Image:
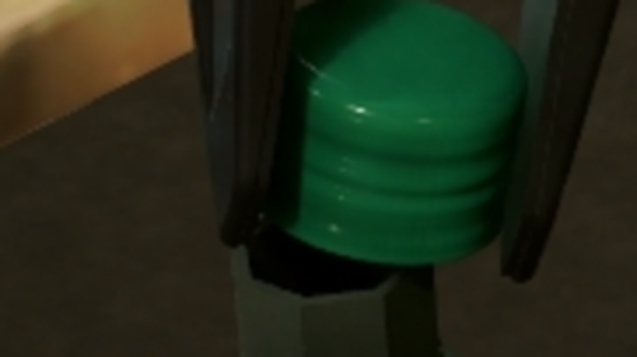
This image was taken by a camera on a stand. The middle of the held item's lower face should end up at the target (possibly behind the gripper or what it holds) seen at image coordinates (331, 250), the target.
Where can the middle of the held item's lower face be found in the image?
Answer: (373, 198)
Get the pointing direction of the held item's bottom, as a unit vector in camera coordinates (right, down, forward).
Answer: [-0.17, 0.88, 0.45]
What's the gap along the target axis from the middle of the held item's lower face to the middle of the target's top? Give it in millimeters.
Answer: 3.9 mm
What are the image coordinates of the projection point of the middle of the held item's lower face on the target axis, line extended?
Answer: (328, 215)
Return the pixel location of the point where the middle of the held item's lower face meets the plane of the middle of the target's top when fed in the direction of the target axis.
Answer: (376, 233)
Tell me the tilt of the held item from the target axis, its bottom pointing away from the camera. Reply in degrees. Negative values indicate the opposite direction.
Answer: -1
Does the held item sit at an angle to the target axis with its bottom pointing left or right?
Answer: left
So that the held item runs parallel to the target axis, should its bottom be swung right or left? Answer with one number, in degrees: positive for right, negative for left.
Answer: 14
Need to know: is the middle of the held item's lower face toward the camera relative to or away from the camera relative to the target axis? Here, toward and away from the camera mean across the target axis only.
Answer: away
